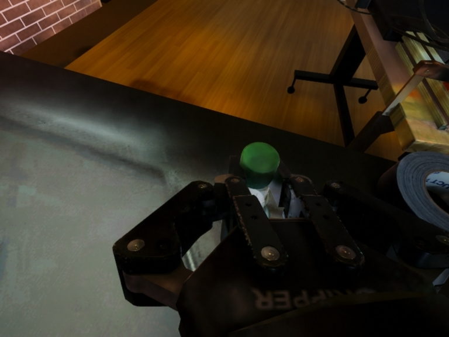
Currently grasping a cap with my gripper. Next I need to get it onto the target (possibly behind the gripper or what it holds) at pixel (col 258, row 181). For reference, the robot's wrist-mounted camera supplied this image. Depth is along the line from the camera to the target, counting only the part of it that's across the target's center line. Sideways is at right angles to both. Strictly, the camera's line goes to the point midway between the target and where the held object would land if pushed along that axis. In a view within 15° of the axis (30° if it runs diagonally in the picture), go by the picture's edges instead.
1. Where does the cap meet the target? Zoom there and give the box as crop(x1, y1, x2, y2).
crop(200, 130, 300, 230)
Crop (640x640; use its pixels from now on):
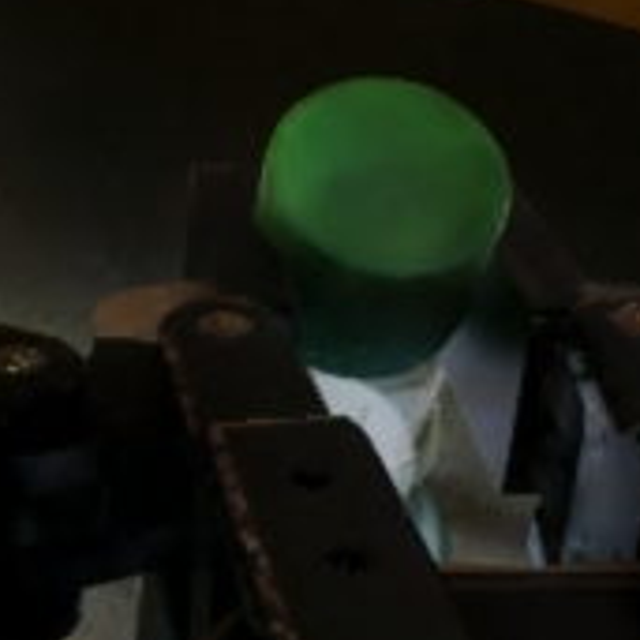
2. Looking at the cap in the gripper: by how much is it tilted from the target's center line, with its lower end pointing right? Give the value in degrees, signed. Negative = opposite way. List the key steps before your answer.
Lower end at (354, 284)
20 mm back along its center line: (385, 184)
If it were straight, that would be at (387, 181)
The difference has a component of 0.8 px left
At about 9.86 px/mm, that's 0.8 / 9.86 = 0.1 mm
Its tail end leans asin(0.1 / 20) = 0° that way
=> 0
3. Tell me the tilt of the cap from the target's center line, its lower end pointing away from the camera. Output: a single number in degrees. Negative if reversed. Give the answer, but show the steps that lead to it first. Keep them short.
Lower end at (354, 284)
20 mm back along its center line: (385, 184)
If it were straight, that would be at (387, 181)
The difference has a component of 4.1 px closer to the camera
At about 7.75 px/mm, that's 4.1 / 7.75 = 0.5 mm
Its tail end leans asin(0.5 / 20) = 1° that way, so its lower end points farther from the camera
=> +1
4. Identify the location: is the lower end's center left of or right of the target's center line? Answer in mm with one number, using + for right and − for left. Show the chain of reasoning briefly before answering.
Lower end at (354, 284), target at (374, 332)
Gap along the axis ≈ 8.5 mm
Pushed straight on, it lands at (342, 321)
Its miss has a component of 34.1 px left
Scale that way ≈ 8.5 px/mm
Offset = 34.1 / 8.5 = 4.0 mm
=> -4.0
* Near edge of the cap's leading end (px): (322, 374)
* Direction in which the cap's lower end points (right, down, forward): [-0.04, 0.53, 0.85]
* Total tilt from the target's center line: 2°
